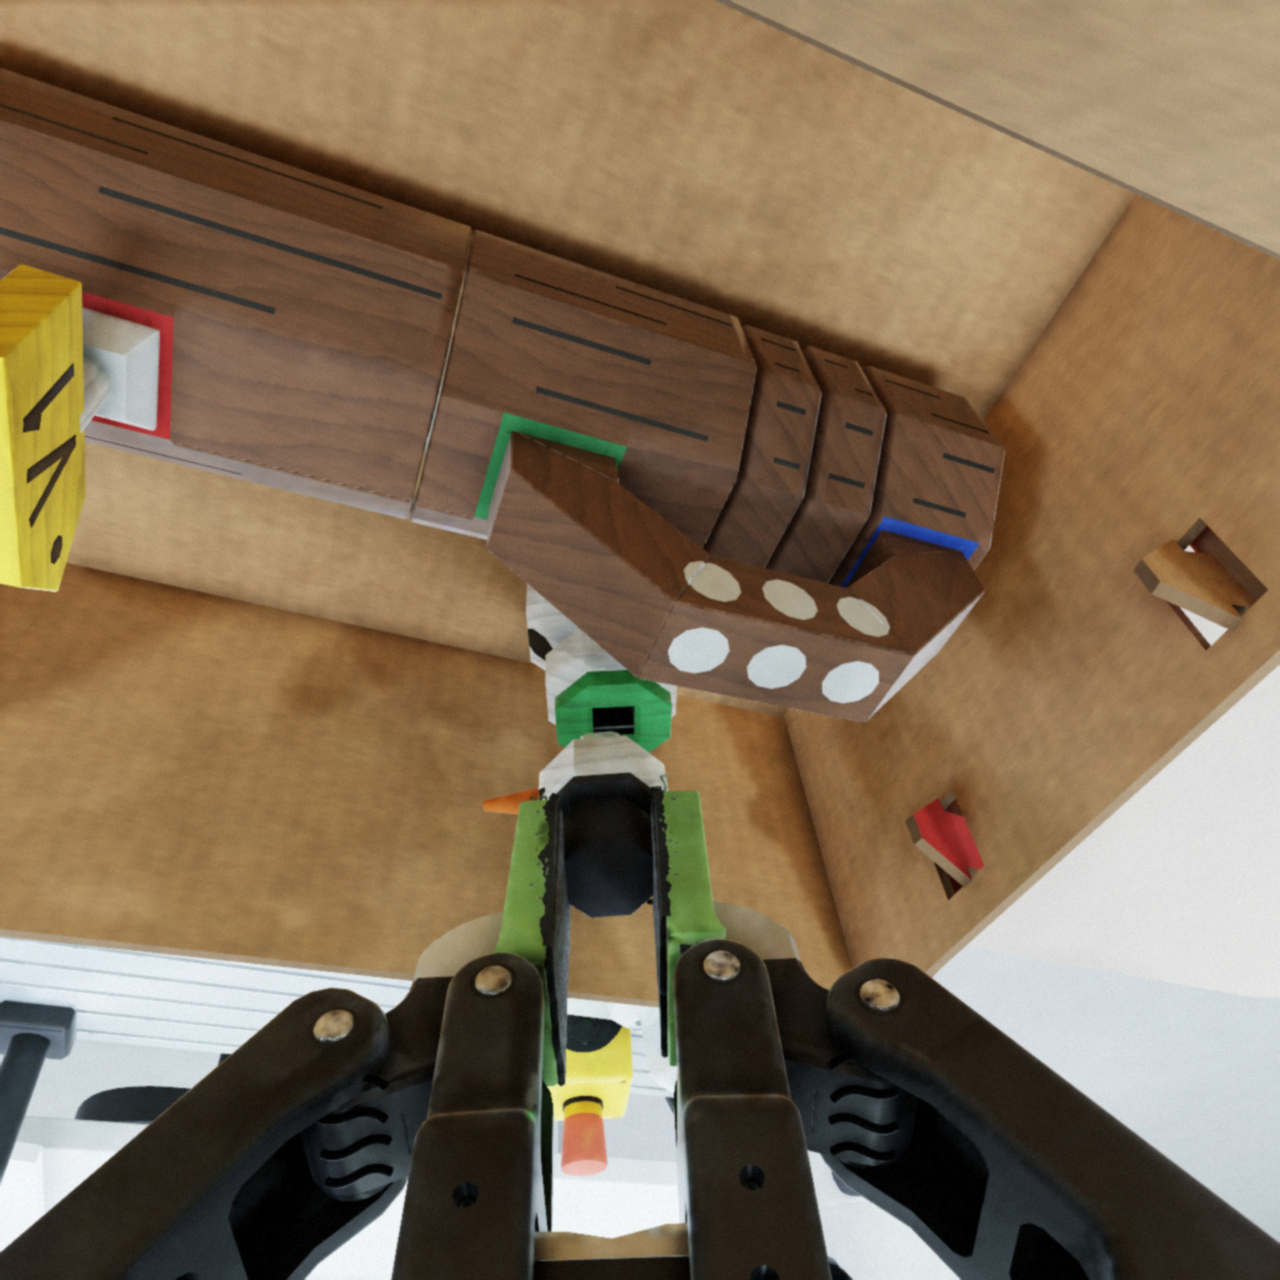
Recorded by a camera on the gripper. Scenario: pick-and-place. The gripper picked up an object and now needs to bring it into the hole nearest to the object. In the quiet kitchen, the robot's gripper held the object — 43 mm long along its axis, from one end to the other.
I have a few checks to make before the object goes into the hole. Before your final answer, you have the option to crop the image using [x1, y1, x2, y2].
[440, 700, 700, 960]
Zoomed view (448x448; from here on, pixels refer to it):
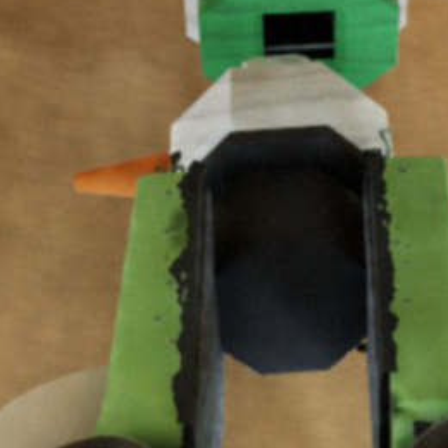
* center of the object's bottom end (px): [276, 73]
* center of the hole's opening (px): [299, 43]
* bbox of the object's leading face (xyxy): [247, 48, 305, 98]
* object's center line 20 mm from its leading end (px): [282, 170]
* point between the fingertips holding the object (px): [288, 249]
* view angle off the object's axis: 32°
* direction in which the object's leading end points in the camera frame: [-0.07, -0.44, 0.90]
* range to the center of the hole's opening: 19.8 cm
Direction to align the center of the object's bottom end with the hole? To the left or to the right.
right
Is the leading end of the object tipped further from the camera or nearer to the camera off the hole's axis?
further
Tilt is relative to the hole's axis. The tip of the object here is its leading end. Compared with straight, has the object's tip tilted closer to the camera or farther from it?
Farther from the camera.
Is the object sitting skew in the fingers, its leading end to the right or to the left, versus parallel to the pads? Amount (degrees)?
2° left
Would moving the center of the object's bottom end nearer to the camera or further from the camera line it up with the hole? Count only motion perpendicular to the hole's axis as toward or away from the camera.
further
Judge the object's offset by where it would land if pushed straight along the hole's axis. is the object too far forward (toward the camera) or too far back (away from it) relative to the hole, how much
too far forward, 0.7 mm
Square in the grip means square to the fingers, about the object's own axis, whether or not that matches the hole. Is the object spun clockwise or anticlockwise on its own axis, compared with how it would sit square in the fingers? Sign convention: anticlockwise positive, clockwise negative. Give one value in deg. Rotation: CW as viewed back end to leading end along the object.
1
